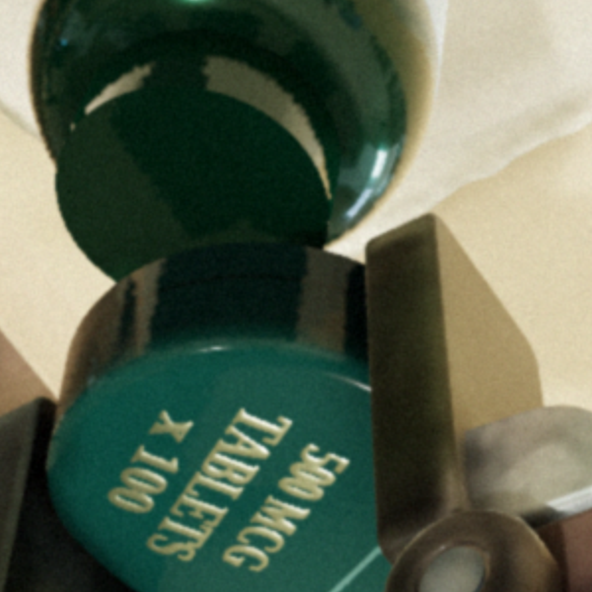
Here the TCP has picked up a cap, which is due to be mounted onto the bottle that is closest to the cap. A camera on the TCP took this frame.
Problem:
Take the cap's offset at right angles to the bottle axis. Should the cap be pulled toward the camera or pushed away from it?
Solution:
pulled
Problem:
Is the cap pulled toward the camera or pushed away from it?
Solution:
pushed
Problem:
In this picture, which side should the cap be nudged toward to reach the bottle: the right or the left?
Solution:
It should be nudged toward the left.
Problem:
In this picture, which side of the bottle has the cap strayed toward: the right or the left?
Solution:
It has strayed toward the right.
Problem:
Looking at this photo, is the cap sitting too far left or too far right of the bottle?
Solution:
It's sitting too far right.
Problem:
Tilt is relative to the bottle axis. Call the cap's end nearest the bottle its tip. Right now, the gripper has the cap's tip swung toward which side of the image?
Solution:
Left
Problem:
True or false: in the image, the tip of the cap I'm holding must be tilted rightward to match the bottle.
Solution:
True
